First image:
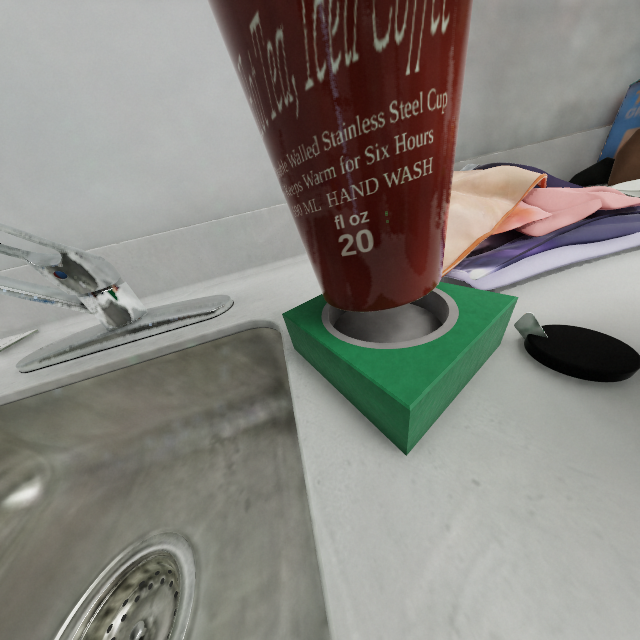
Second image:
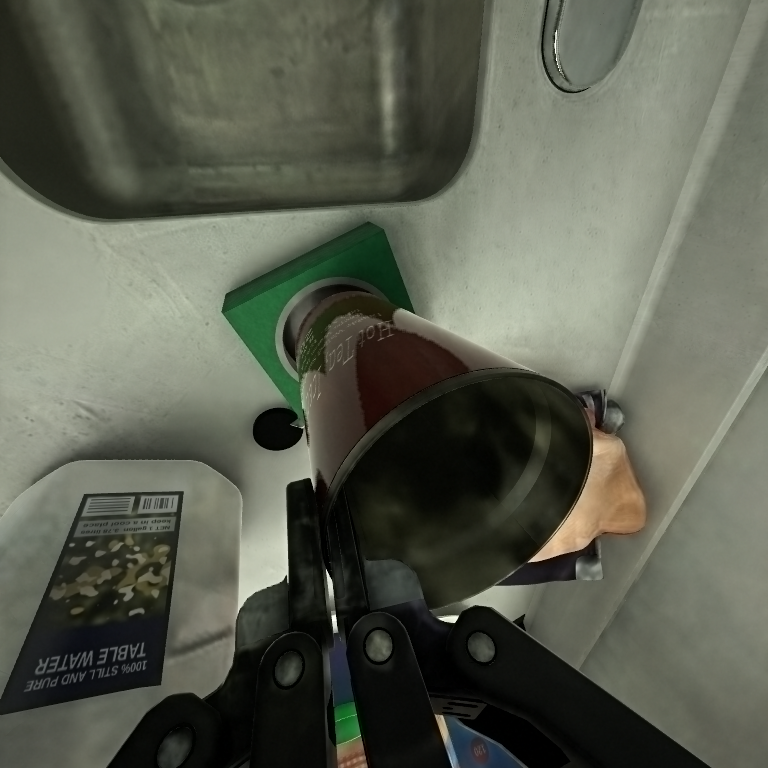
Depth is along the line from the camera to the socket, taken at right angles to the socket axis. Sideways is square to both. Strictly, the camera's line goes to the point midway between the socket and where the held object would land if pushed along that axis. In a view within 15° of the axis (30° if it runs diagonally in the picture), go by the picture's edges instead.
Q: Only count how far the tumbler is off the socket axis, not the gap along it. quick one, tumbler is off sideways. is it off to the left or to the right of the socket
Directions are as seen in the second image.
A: to the right
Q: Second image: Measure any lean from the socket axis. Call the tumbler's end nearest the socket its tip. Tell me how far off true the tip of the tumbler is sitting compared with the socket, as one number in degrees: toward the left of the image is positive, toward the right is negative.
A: 4°
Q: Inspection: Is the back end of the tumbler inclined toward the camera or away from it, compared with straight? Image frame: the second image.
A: The back end is inclined 4° toward the camera.
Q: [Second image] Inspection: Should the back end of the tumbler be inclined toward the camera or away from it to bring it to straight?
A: The back end should be inclined 4° away from the camera.
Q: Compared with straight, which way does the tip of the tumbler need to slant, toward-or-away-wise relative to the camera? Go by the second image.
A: Toward the camera
